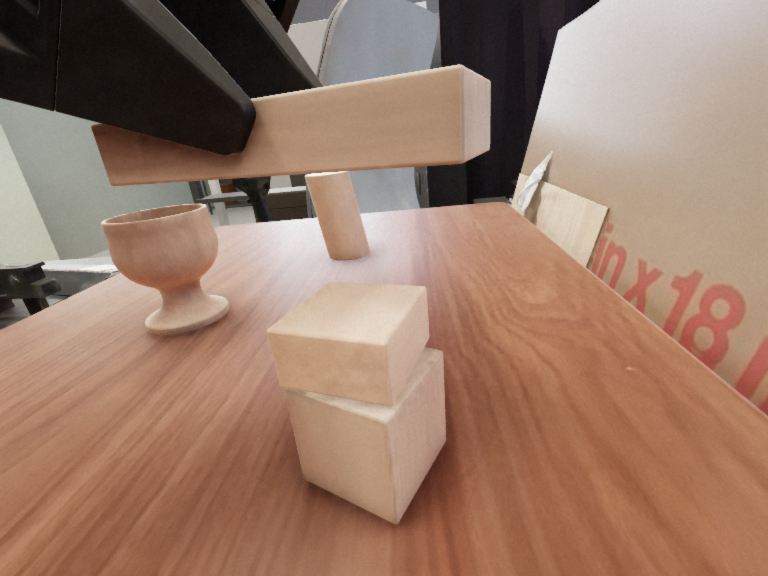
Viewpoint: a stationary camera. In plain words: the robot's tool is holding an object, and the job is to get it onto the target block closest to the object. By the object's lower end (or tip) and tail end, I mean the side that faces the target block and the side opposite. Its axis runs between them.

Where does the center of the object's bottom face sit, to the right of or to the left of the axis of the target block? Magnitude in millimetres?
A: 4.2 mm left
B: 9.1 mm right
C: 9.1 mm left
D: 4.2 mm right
C
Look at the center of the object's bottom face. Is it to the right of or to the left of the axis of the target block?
left
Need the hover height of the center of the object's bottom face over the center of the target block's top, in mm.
30.7 mm
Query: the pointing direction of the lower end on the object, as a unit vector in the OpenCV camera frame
[0.09, 0.92, 0.37]
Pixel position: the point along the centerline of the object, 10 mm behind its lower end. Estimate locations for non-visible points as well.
x=281, y=124
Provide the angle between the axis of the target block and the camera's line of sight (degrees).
66°
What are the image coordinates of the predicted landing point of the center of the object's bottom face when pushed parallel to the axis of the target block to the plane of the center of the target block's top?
x=311, y=288
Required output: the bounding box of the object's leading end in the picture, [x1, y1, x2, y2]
[109, 150, 490, 186]
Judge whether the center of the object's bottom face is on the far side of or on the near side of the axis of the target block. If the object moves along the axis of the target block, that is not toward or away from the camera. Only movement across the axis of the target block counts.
far side
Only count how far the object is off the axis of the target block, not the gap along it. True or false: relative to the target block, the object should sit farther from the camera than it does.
False
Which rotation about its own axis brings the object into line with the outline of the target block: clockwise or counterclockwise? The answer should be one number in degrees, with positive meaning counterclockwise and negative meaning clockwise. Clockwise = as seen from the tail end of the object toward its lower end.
0
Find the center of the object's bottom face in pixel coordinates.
x=289, y=169
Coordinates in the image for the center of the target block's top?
x=351, y=305
